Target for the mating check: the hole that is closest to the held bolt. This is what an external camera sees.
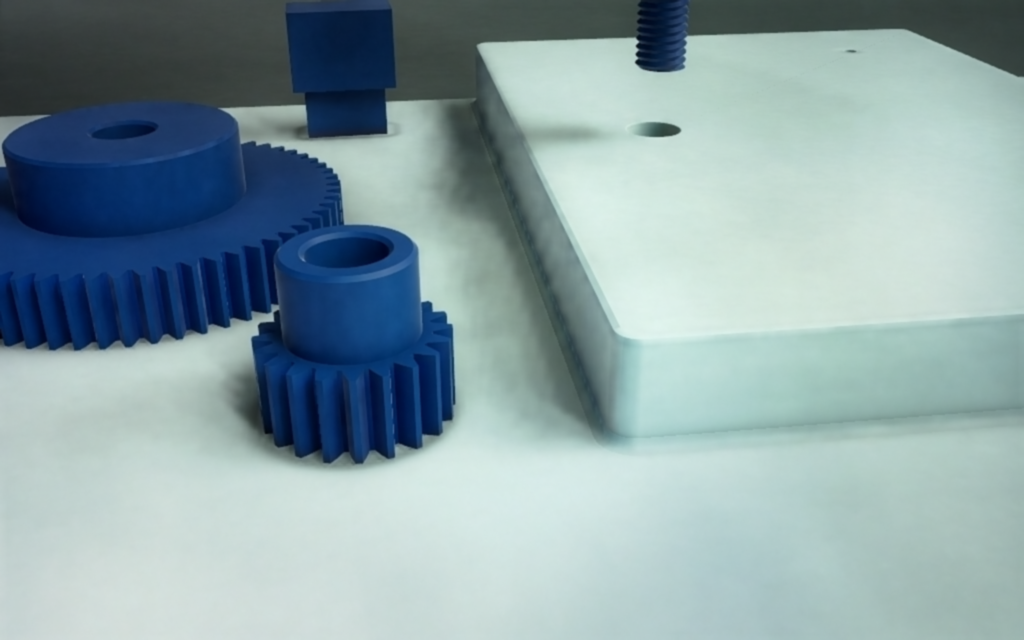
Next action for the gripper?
Move the held bolt 4 mm away from the viewer. Then push it straight in.
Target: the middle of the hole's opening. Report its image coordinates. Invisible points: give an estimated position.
[653, 128]
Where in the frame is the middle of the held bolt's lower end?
[660, 66]
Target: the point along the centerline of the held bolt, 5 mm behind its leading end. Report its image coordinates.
[661, 35]
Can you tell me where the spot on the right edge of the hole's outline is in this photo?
[680, 129]
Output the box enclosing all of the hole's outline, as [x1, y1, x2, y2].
[626, 121, 680, 136]
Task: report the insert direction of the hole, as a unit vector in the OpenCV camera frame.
[0.01, 0.90, 0.45]
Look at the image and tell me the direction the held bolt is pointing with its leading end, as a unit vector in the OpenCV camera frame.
[0.01, 0.89, 0.46]
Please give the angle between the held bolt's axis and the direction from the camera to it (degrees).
76
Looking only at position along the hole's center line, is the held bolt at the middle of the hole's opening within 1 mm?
no
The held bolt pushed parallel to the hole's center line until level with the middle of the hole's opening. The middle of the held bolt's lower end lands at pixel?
[656, 135]
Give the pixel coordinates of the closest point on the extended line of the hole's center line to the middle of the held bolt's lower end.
[657, 60]
